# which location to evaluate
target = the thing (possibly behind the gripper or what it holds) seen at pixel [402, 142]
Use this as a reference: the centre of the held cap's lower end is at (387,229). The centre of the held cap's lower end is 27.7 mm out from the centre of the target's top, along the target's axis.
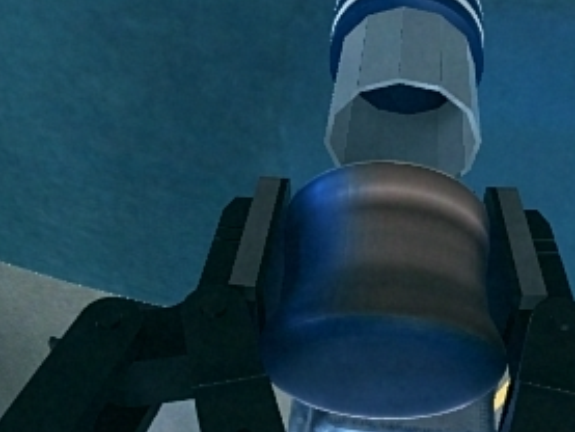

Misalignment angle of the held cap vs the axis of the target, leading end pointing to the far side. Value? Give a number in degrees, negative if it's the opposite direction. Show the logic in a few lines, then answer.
If it were straight, the held cap would be seen about 49° from end-on
It's seen about 53° from end-on
Its rear end leans 53 - 49 = 4° to the far side, so its leading end points to the near side
Answer: -4
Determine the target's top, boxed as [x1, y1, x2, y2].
[324, 78, 480, 196]
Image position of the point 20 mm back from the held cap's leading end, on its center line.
(383,304)
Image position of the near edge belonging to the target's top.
(406,78)
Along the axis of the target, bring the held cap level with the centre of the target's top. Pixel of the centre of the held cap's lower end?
(392,149)
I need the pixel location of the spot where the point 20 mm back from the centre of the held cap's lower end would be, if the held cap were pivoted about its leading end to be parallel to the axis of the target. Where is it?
(382,300)
